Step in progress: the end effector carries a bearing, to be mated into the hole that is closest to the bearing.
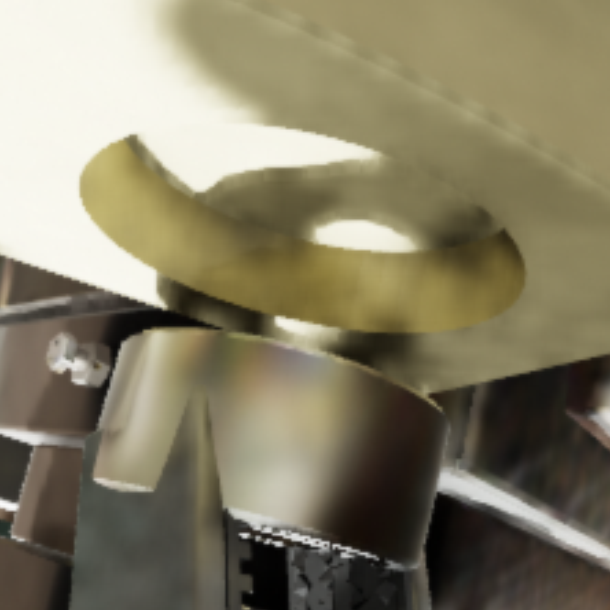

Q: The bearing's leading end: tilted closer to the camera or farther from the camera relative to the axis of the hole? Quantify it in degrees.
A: closer, 1°
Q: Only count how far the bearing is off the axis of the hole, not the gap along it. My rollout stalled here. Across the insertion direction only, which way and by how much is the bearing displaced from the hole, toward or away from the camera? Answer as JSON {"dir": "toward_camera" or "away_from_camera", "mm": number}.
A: {"dir": "away_from_camera", "mm": 28.3}
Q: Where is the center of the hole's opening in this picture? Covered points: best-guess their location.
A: (298, 249)
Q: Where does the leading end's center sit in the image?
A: (285, 387)
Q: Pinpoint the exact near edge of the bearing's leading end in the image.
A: (298, 342)
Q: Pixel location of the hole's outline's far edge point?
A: (284, 318)
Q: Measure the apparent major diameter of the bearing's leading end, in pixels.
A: 337 px
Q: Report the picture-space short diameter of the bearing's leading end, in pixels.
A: 78 px
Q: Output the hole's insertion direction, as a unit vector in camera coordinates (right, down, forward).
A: [0.24, -0.95, 0.19]
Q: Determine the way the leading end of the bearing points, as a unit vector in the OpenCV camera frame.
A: [0.25, -0.95, 0.18]
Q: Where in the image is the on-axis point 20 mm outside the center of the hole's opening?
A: (259, 409)
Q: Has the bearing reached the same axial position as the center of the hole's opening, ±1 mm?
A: no
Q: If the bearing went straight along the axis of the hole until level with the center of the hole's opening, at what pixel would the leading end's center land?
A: (300, 324)
